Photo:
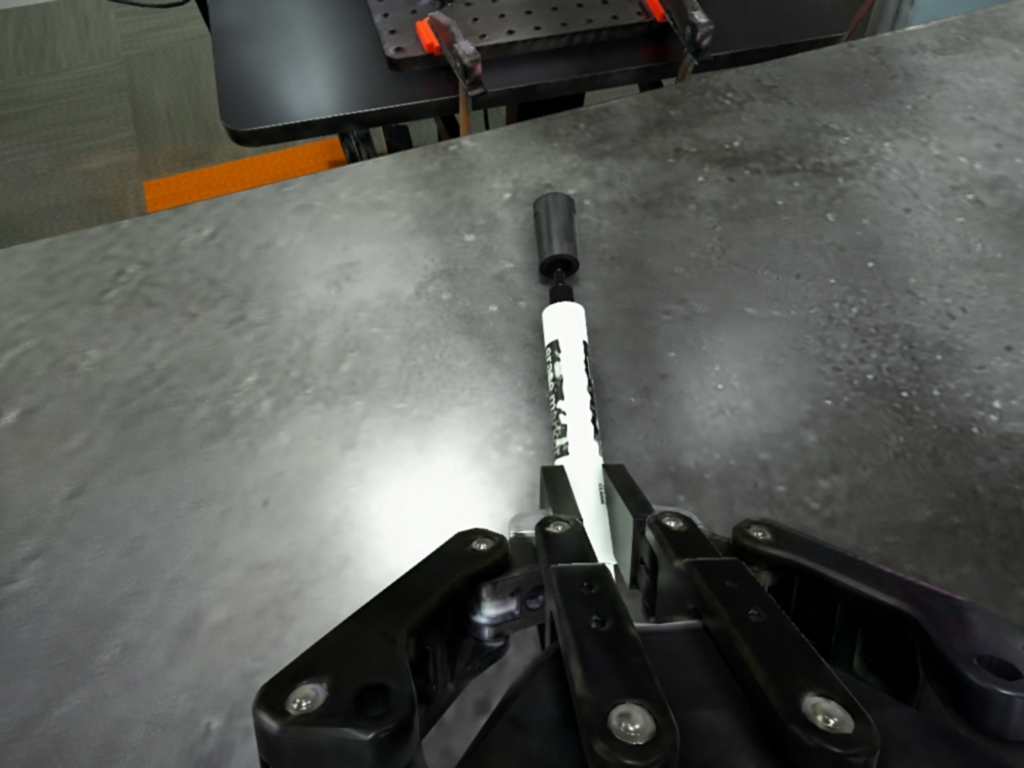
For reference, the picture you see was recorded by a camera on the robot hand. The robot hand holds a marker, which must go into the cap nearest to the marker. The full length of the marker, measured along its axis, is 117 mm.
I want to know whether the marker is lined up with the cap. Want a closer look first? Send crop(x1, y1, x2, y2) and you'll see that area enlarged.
crop(480, 230, 600, 350)
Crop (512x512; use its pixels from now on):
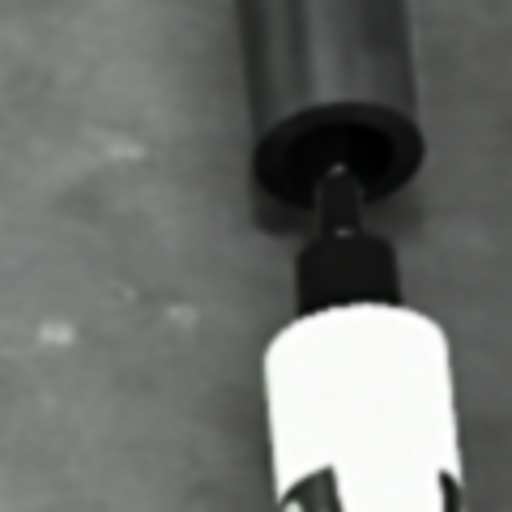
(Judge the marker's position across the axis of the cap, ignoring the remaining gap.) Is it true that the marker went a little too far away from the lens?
No
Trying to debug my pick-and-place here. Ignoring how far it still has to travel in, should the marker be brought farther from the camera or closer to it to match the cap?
Farther
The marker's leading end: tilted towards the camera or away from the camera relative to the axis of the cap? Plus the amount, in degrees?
0°
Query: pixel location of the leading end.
(335, 167)
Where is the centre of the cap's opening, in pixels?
(338, 157)
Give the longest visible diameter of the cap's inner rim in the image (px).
114 px
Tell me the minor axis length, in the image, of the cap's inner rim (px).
70 px
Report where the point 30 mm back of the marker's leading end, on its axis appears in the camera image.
(364, 445)
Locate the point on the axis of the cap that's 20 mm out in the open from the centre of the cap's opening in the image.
(356, 337)
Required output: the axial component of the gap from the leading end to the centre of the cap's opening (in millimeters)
2.2 mm
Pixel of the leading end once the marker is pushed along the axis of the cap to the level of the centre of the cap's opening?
(333, 147)
